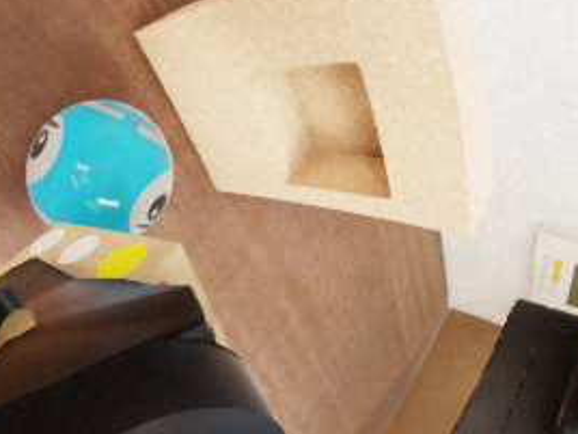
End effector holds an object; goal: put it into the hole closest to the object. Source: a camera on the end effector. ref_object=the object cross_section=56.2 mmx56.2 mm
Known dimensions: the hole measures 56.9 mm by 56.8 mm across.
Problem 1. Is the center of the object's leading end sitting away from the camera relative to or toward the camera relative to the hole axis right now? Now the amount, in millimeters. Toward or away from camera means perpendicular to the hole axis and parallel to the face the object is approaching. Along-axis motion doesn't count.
10.6 mm toward
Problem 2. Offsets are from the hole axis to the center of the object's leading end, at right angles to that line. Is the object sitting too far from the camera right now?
No
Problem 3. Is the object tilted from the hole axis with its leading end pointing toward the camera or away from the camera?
Away
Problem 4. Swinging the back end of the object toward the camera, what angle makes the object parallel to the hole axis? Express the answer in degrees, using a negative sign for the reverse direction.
-6
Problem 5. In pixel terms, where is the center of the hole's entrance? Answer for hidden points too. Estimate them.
(315, 132)
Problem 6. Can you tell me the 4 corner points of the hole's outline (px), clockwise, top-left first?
(238, 74), (358, 61), (392, 200), (283, 183)
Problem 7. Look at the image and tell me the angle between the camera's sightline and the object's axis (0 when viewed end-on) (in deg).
70
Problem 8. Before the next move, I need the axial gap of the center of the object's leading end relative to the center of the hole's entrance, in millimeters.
98.9
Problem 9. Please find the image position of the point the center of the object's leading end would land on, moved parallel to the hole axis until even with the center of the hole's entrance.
(338, 127)
